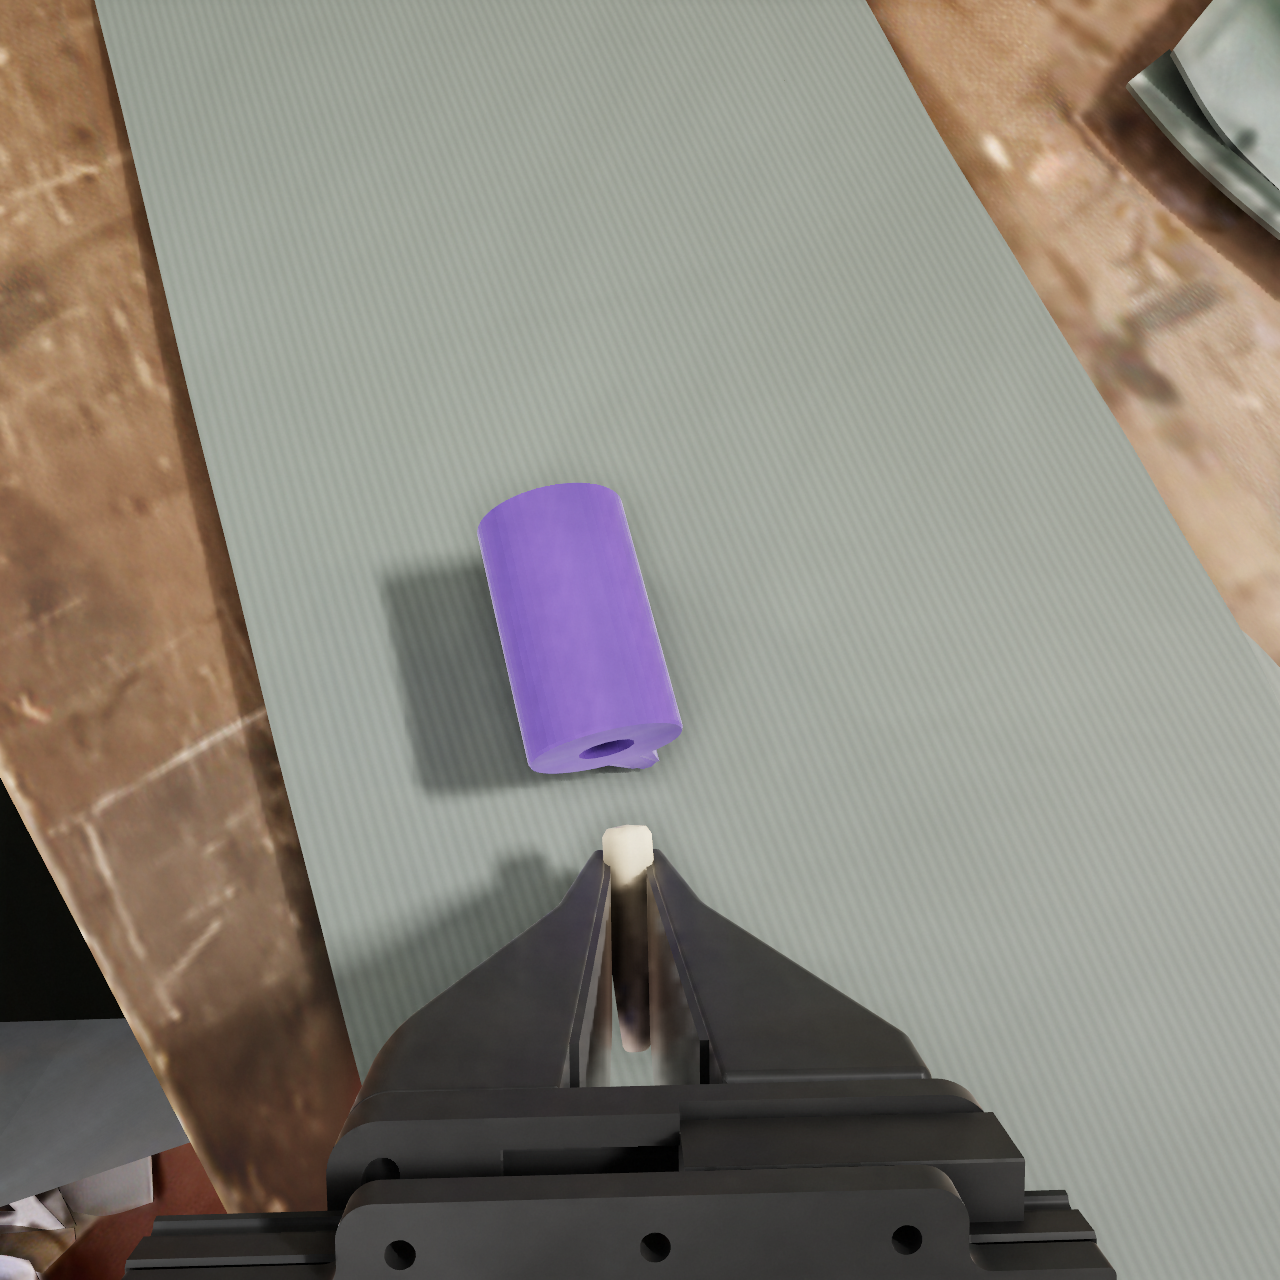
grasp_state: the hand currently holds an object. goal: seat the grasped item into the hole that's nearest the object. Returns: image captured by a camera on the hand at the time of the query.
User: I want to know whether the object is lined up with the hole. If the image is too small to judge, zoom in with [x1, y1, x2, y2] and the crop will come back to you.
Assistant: [420, 650, 840, 1070]
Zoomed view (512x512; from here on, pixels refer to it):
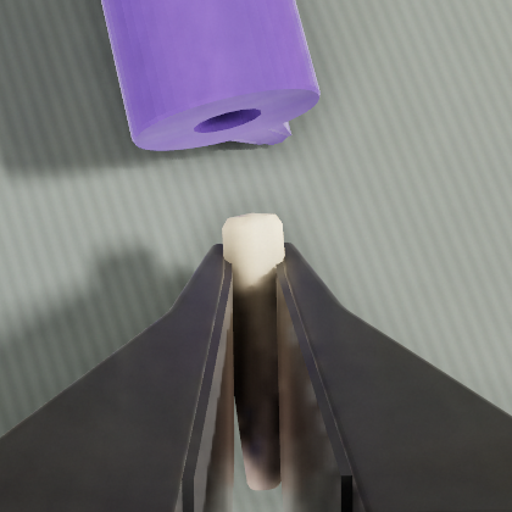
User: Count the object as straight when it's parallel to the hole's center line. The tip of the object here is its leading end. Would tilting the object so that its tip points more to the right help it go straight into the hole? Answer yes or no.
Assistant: no
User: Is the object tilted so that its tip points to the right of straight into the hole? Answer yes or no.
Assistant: yes
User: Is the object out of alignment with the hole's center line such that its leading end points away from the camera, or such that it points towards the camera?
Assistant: towards
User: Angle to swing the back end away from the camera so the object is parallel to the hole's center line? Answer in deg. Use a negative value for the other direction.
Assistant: -6
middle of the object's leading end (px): (251, 213)
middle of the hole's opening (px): (227, 121)
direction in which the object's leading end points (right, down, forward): [-0.07, -0.97, 0.22]
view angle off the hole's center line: 77°
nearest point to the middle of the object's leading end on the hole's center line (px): (250, 213)
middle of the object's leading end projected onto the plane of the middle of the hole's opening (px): (228, 120)
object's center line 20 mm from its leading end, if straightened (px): (288, 362)
